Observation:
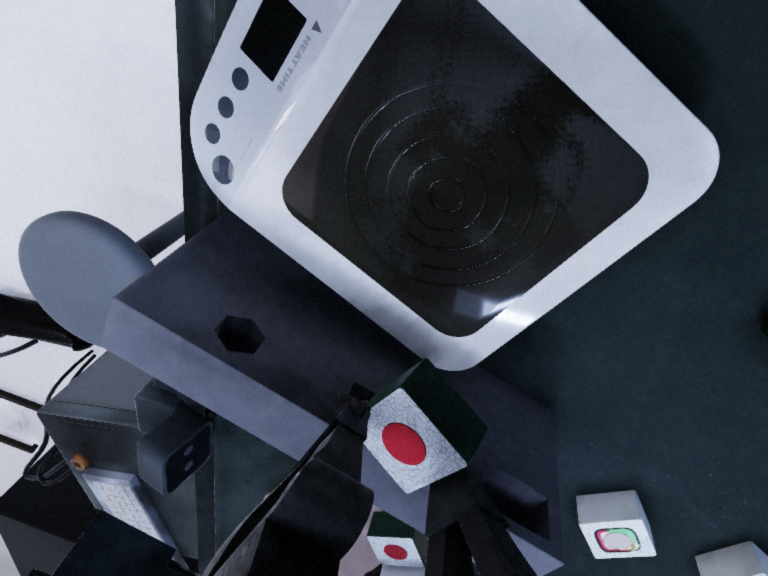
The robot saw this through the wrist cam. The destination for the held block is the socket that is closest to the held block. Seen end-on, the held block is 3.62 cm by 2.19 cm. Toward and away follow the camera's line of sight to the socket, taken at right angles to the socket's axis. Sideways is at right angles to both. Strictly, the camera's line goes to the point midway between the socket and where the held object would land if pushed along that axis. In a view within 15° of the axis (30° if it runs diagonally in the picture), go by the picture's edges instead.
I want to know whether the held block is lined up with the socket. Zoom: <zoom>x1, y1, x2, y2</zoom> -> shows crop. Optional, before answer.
<zoom>240, 256, 560, 576</zoom>
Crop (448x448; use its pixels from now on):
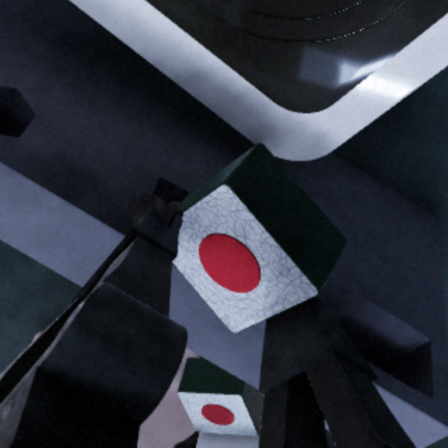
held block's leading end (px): (209, 262)
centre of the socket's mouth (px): (199, 228)
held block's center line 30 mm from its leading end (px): (273, 223)
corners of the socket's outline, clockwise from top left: (160, 175), (253, 231), (240, 286), (138, 225)
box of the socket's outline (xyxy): [138, 175, 253, 286]
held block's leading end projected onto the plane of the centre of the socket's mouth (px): (191, 279)
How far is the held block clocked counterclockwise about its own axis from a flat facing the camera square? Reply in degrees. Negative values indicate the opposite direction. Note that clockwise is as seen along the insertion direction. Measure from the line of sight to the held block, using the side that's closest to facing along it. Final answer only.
16
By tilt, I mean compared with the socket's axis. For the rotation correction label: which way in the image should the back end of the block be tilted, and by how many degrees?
Left, 9°
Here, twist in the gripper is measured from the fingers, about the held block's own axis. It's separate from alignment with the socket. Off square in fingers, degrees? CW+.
+20°
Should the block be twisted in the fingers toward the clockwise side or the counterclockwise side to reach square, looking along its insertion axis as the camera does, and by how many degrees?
the counterclockwise side, 20 degrees
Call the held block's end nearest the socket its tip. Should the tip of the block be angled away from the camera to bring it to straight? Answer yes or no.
no
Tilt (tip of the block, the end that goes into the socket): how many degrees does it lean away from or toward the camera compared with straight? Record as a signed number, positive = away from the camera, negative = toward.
3°
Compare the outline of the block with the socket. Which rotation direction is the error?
Clockwise
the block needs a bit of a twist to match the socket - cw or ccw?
ccw
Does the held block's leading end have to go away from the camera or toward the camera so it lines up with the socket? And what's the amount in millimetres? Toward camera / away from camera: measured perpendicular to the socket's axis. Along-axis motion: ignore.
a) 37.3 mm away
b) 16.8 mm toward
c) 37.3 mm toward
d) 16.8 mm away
d
